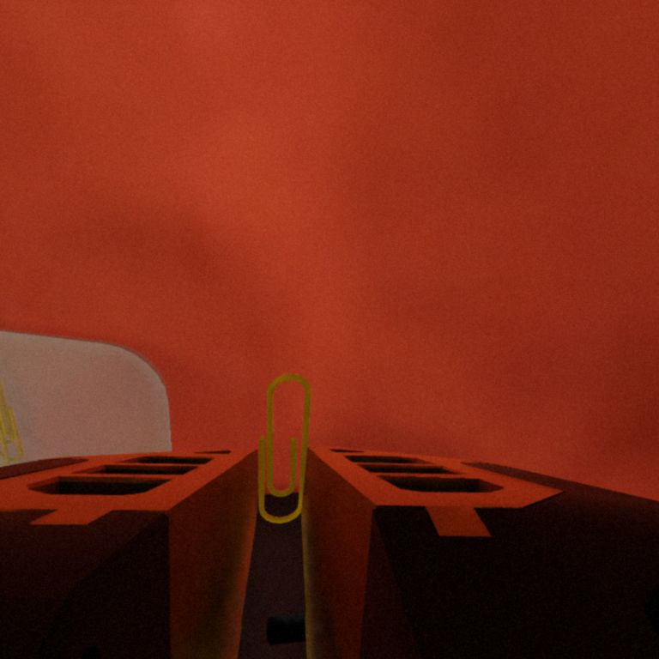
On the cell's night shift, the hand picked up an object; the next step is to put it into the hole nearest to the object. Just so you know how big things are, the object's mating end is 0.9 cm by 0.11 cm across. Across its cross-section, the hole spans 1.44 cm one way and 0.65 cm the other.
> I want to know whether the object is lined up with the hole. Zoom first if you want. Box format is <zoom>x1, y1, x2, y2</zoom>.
<zoom>70, 279, 450, 659</zoom>
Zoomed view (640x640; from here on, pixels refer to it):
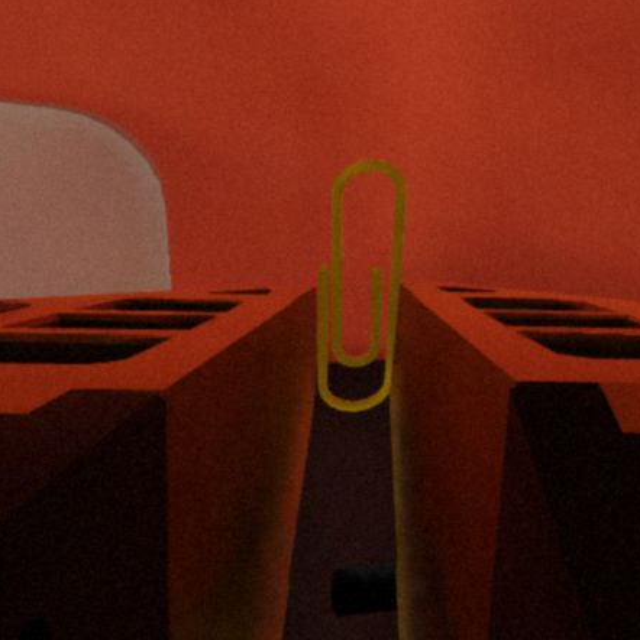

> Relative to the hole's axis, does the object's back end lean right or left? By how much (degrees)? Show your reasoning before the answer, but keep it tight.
Leading end at (355, 409)
30 mm back along its center line: (360, 200)
If it were straight, that would be at (364, 203)
The difference has a component of 4.1 px left
At about 9.77 px/mm, that's 4.1 / 9.77 = 0.4 mm
Its back end leans asin(0.4 / 30) = 1° that way, so its leading end points right
Answer: Left, 1 degree

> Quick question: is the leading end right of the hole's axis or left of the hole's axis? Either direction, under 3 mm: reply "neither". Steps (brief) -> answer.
Leading end at (355, 409), hole at (382, 586)
Gap along the axis ≈ 34.4 mm
Pushed straight in, it lands at (347, 584)
Its miss has a component of 34.7 px left
Scale that way ≈ 7.23 px/mm
Offset = 34.7 / 7.23 = 4.8 mm
Answer: Left

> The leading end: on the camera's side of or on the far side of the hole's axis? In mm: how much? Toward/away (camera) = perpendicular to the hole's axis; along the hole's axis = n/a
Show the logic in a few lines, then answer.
Leading end at (355, 409), hole at (382, 586)
Gap along the axis ≈ 34.4 mm
Pushed straight in, it lands at (347, 584)
Its miss has a component of 2.1 px away from the camera
Scale that way ≈ 7.28 px/mm
Offset = 2.1 / 7.28 = 0.3 mm
Answer: Far side, 0.3 mm

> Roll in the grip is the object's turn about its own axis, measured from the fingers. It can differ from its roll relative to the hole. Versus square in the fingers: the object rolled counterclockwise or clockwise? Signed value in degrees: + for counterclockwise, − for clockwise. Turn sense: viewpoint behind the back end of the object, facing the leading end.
6

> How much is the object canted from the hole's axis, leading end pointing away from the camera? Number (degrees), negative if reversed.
-1

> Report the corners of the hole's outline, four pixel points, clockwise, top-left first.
(329, 569), (430, 558), (437, 604), (331, 617)

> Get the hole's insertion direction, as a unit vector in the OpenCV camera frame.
[-0.08, 0.89, 0.45]

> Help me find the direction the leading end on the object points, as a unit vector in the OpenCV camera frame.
[-0.06, 0.90, 0.44]

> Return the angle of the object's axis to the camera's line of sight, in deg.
42 degrees

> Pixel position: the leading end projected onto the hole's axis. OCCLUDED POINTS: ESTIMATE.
(395, 413)
